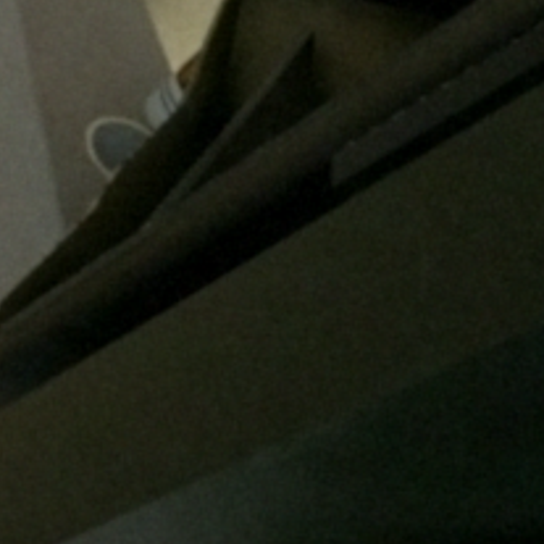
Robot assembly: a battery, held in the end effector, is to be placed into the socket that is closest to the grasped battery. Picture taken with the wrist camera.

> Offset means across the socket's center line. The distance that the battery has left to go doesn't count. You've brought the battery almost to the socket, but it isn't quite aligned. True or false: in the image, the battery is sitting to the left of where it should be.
False
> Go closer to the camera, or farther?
Closer.
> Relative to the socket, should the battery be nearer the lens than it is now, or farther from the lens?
Nearer
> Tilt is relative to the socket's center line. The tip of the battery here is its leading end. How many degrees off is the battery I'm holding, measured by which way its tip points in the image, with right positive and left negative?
-14°
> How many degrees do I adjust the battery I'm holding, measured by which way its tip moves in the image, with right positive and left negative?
14°
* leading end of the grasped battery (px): [166, 123]
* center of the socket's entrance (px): [130, 153]
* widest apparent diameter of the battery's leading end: 62 px
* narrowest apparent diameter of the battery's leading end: 30 px
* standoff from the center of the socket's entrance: 4.7 mm
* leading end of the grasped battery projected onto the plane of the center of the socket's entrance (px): [154, 143]
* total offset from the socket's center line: 6.7 mm
